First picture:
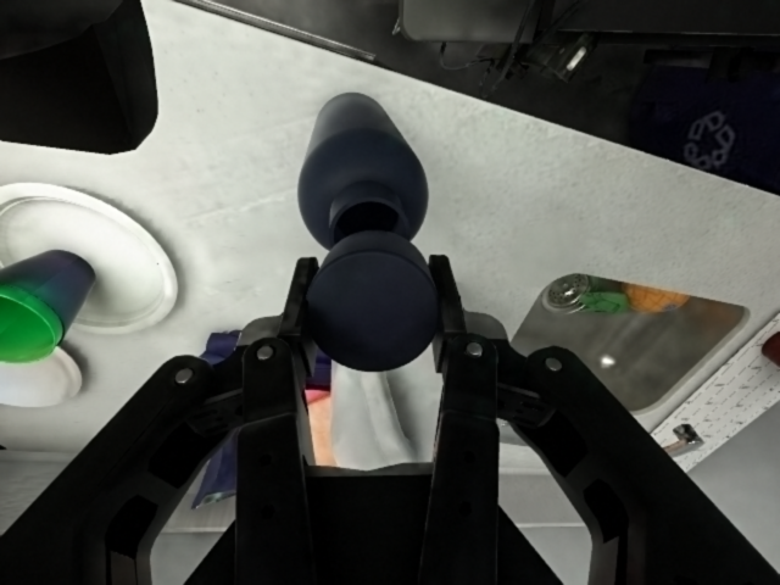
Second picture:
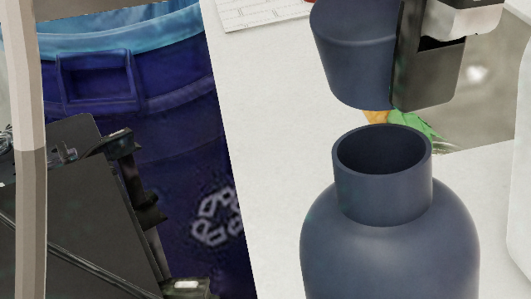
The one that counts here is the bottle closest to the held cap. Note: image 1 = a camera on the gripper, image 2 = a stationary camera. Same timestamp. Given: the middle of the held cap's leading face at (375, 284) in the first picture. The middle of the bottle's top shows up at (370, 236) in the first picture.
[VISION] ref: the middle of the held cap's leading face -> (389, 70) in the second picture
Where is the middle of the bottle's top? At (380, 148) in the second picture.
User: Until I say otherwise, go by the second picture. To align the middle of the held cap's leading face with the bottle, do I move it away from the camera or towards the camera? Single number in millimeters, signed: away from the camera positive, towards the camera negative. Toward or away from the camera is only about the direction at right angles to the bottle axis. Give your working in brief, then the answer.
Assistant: The second picture: leading end at (389, 70), bottle at (380, 148)
The first picture: leading end at (375, 284), bottle at (370, 236)
Let g be the gap along the axis, d the offset away from the second picture's camera, and s the offset to the right in the second picture
s ≈ 4.6 mm
In the second picture it looks 26.7 mm out along the axis: 0.83 g + 0.55 d - 0.01 s = 26.7
In the first picture it looks -1.0 mm across the axis (right is positive): 0.78 d - 0.62 s = -1.0
Solving: g = 30.7 mm, d = 2.4 mm
Answer: -2.4
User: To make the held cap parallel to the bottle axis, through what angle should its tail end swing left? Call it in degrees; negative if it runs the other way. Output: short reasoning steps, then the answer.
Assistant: Leading end at (389, 70)
20 mm back along its center line: (378, 22)
If it were straight, that would be at (386, 14)
The difference has a component of 8.4 px left
At about 3.15 px/mm, that's 8.4 / 3.15 = 2.7 mm
Its tail end leans asin(2.7 / 20) = 8° that way, so its leading end points right
Answer: -8
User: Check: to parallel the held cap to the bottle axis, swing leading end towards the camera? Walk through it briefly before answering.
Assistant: If it were straight, the held cap would be seen about 64° from end-on
It's seen about 52° from end-on
Its tail end leans 64 - 52 = 12° towards the camera, so its leading end points away from the camera
Answer: Yes
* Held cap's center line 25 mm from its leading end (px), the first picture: (372, 312)
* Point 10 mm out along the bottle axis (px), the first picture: (372, 247)
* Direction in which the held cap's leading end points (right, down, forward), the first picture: [-0.01, -0.38, 0.93]
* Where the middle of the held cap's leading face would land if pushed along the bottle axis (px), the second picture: (393, 144)
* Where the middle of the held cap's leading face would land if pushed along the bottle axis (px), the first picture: (369, 246)
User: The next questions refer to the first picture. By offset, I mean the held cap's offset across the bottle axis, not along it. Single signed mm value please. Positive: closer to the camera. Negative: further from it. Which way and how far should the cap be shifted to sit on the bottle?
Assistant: 5.0
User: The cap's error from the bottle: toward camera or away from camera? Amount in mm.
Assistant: Away from camera, 5.0 mm.
